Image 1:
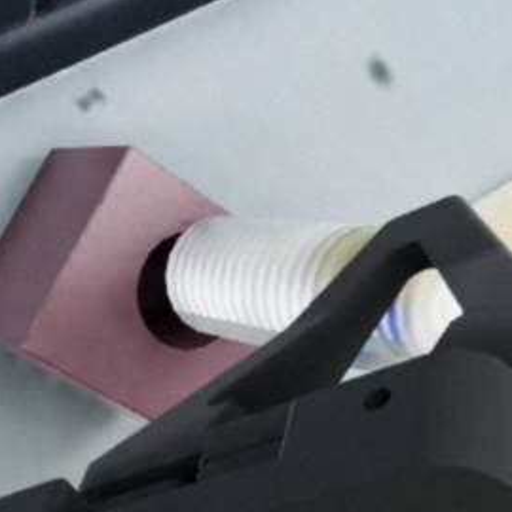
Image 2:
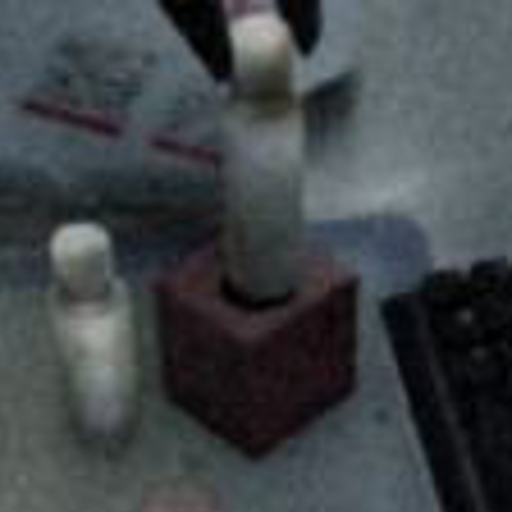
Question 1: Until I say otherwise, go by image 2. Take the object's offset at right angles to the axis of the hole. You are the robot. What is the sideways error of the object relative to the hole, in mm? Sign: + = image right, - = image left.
+3 mm
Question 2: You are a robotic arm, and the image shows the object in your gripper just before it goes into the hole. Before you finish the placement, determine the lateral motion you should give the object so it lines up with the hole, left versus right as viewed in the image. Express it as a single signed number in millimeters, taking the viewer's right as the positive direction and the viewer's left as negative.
-3 mm
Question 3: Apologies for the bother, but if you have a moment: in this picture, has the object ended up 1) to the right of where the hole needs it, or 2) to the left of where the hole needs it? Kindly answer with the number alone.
1
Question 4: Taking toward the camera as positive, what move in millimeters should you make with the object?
-4 mm
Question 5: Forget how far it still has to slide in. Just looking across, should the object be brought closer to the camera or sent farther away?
farther away
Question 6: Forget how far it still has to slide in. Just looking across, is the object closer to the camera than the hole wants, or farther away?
closer
